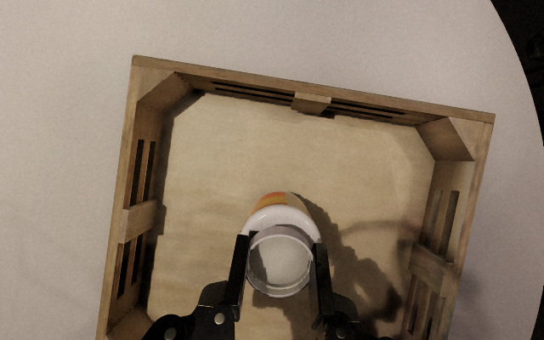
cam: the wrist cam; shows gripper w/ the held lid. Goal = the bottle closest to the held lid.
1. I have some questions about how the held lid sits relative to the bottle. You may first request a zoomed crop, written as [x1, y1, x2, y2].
[210, 150, 370, 310]
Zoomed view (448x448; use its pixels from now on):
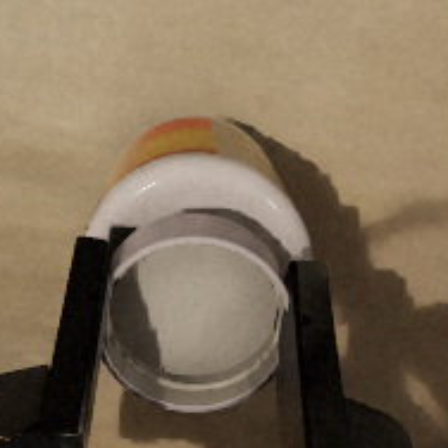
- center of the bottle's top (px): (197, 278)
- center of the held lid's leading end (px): (192, 295)
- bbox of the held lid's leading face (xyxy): [101, 211, 284, 373]
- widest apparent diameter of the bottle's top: 227 px
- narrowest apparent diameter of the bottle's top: 219 px
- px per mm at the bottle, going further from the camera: 4.3
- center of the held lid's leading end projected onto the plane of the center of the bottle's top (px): (192, 281)

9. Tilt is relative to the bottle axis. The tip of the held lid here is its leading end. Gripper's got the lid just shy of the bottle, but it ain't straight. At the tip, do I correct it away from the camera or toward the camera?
Away

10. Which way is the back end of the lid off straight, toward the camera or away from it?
Away from the camera, by 11°.

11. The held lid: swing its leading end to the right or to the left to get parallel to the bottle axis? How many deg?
0°
